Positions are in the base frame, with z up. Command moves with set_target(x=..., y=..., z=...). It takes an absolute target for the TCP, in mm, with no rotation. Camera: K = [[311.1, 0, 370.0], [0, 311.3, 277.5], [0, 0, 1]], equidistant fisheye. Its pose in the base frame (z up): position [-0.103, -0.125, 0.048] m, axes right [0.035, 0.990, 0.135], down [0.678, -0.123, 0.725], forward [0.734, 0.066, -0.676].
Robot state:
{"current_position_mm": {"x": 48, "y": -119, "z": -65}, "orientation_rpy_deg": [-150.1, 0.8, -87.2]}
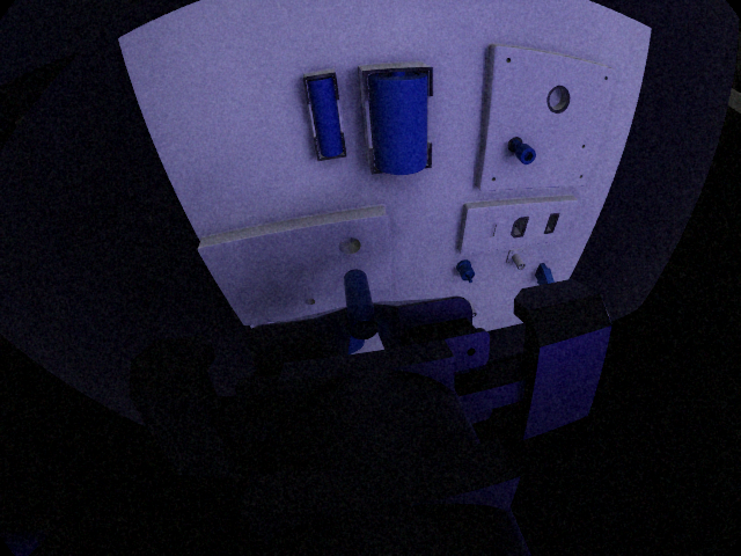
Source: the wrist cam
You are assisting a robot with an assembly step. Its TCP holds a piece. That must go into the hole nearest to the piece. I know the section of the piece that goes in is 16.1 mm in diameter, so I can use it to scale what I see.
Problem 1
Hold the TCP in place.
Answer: set_target(x=48, y=-119, z=-65)
